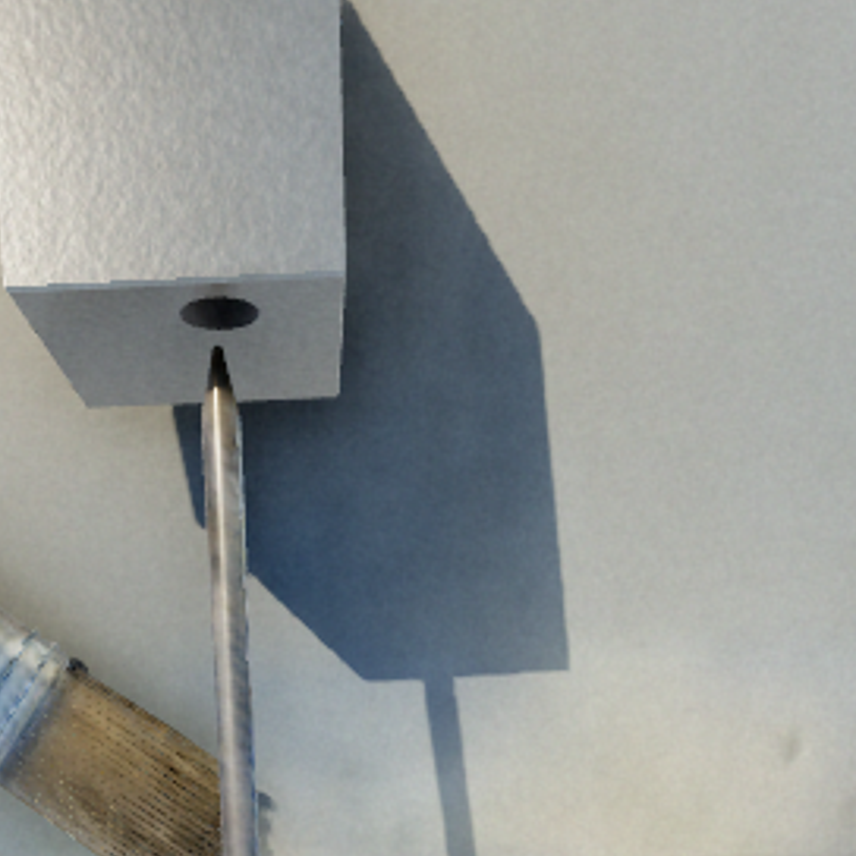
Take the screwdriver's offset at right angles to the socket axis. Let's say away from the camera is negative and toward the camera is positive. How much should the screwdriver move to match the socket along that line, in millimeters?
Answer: +5.6 mm
